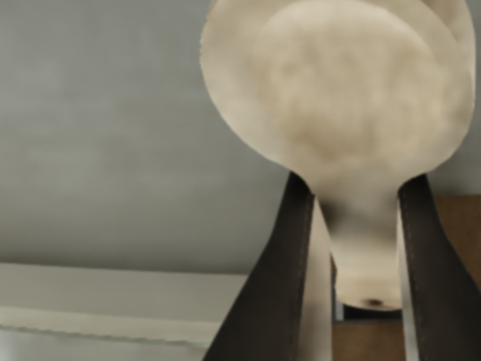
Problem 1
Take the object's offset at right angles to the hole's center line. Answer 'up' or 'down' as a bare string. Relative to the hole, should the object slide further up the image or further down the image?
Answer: up
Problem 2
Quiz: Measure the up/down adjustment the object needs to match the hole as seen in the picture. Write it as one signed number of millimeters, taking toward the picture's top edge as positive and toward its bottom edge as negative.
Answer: +1 mm
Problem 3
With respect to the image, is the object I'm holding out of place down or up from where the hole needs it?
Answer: down
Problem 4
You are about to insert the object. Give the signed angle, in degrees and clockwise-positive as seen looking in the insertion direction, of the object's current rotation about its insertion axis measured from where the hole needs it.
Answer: +6°
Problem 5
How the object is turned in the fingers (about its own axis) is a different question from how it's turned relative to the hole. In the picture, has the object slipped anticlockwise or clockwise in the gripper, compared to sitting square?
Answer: clockwise
